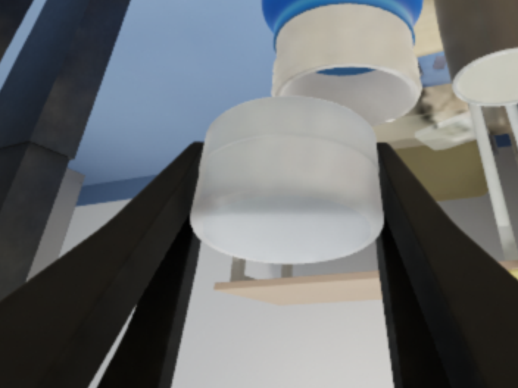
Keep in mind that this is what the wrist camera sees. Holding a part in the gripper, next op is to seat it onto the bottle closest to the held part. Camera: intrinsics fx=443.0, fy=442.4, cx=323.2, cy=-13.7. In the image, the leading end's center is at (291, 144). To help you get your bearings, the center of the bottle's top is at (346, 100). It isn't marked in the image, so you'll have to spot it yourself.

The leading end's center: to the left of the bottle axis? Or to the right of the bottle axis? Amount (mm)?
left, 13.1 mm

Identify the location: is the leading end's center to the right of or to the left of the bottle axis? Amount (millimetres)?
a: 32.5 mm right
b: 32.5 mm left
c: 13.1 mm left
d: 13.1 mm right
c

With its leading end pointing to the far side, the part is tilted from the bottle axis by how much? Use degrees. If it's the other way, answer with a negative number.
8.2

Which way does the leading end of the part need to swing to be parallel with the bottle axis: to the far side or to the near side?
near side

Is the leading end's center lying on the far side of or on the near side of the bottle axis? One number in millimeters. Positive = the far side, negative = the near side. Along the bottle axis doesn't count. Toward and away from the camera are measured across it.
11.0

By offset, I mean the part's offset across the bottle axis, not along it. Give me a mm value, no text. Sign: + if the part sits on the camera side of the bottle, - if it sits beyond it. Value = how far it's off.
-11.0

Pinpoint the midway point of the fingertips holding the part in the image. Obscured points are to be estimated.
(291, 161)

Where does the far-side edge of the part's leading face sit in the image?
(294, 183)

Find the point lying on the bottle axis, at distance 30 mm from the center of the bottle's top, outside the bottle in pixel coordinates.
(353, 246)

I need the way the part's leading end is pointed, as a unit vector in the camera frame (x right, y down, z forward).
[-0.01, -0.65, 0.76]

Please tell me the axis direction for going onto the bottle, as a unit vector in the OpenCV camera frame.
[-0.01, -0.76, 0.66]

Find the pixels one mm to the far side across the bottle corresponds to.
2.0

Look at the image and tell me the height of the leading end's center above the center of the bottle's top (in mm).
6.0 mm

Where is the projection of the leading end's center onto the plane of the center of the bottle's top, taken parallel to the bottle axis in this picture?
(292, 120)

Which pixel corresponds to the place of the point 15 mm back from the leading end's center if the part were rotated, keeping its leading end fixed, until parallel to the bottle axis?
(289, 211)
